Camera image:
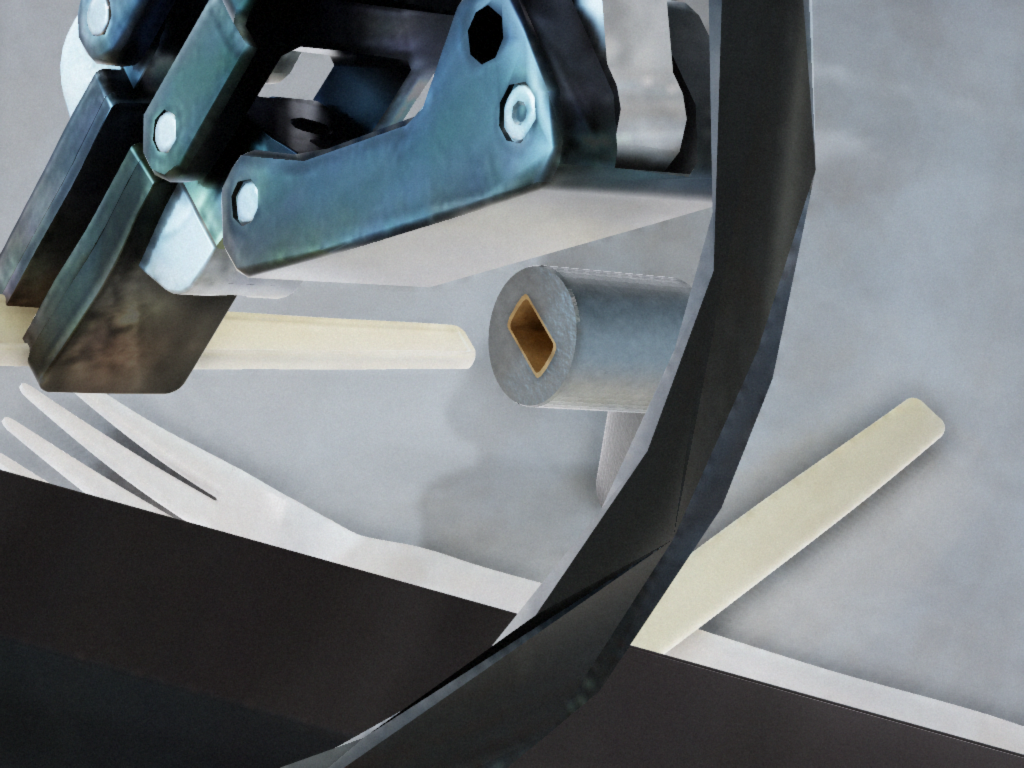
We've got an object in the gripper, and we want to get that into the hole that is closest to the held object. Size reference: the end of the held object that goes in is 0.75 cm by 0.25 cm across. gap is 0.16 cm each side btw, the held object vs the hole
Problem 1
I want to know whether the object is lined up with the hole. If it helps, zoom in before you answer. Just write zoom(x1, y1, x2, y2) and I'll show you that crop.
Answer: zoom(310, 230, 610, 530)
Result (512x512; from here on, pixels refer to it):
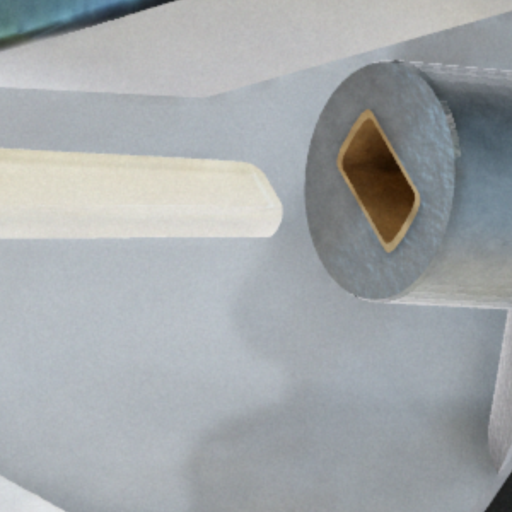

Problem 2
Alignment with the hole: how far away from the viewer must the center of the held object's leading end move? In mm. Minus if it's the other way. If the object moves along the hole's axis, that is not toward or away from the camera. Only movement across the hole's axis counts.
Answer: 3

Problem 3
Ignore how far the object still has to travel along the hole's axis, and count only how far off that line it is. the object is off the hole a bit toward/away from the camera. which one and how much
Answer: toward, 3 mm

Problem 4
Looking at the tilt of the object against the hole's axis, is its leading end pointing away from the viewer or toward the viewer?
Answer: Away

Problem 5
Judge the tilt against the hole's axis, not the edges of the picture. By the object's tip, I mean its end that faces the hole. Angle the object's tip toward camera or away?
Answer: toward

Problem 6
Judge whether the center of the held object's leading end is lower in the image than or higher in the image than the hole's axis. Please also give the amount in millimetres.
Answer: 2 mm lower

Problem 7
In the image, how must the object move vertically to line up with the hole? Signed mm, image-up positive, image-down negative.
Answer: +2 mm
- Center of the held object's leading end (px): (268, 200)
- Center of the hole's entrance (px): (378, 180)
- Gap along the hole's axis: 14 mm
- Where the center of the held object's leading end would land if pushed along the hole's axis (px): (400, 209)
